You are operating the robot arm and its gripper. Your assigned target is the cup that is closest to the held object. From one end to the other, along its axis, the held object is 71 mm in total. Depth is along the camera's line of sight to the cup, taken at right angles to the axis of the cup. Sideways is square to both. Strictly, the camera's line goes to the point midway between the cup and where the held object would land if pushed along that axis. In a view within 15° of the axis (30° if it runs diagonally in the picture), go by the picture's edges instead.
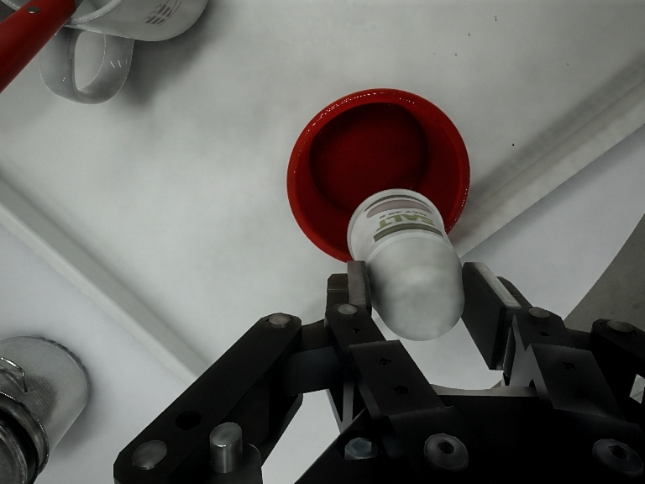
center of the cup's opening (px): (377, 184)
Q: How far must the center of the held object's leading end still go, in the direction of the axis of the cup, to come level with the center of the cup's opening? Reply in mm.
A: Hard to tell when looking along the axis: roughly 6 to 30 mm. A side view would help.
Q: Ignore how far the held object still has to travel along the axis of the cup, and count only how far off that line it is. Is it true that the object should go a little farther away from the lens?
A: No
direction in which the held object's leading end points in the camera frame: [0.02, -0.36, 0.93]
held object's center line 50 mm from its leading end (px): (413, 281)
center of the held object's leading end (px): (395, 235)
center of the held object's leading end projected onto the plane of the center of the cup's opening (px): (390, 222)
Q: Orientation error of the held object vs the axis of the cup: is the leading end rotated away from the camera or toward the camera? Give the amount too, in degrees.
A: toward, 1°
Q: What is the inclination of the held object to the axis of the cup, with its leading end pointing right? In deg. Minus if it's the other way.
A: 0
